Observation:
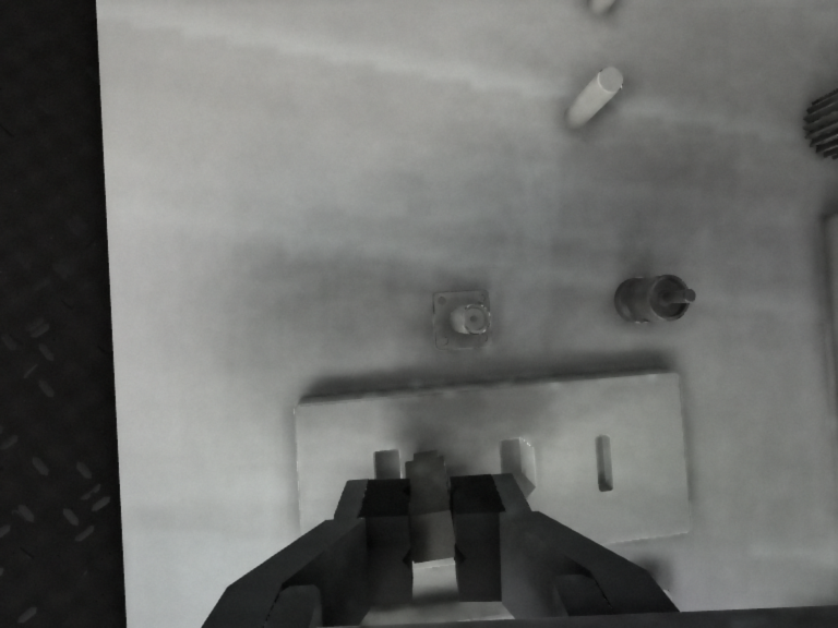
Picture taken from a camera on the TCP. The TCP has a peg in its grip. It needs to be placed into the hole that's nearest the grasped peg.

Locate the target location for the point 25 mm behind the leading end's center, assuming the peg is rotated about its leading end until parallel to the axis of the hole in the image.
[447, 536]
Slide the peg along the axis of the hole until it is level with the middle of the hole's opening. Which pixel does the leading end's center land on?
[430, 481]
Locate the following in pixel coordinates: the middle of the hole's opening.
[388, 485]
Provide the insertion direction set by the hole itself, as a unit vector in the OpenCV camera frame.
[-0.11, 0.02, 0.99]
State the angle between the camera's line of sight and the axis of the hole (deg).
24 degrees
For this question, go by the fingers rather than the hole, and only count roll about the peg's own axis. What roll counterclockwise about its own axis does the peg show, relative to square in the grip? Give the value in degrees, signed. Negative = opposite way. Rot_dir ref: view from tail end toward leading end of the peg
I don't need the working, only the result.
7
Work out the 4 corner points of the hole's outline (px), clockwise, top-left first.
[373, 451], [400, 449], [404, 518], [377, 521]
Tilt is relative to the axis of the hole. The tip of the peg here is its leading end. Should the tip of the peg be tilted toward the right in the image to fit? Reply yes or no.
no
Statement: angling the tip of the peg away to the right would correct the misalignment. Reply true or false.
false
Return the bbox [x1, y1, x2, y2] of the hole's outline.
[373, 449, 404, 521]
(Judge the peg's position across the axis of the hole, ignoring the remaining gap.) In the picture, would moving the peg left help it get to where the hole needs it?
Yes
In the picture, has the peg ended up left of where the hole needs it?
No
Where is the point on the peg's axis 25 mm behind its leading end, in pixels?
[432, 535]
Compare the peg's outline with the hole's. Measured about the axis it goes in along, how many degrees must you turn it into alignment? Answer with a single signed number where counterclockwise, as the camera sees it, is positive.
-6 degrees
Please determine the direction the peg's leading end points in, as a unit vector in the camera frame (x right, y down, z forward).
[0.02, 0.04, 1.00]
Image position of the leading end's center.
[430, 484]
